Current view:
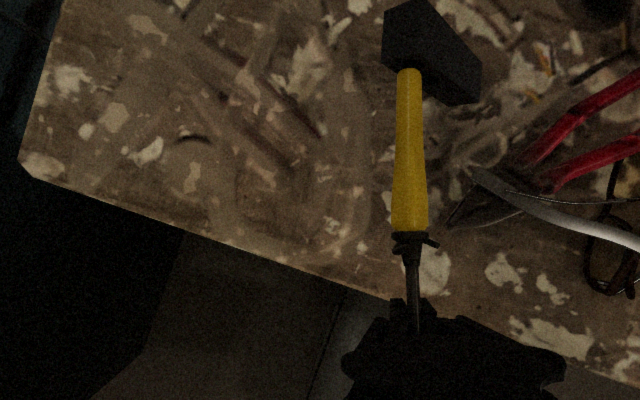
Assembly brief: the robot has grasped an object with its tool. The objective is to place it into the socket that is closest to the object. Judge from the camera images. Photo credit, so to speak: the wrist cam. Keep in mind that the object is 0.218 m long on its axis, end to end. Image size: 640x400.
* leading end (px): (409, 72)
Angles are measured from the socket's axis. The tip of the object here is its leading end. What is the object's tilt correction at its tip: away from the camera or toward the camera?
The tip needs 3° toward the camera.
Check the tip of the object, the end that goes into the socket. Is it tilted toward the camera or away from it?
Away from it
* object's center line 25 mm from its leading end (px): (409, 113)
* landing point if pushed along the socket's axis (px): (409, 65)
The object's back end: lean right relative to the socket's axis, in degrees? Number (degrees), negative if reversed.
+5
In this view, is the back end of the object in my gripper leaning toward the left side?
No
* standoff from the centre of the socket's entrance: 4.1 mm
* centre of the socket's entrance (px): (409, 65)
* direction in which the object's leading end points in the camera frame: [0.00, -1.00, 0.05]
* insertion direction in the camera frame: [0.07, -1.00, -0.02]
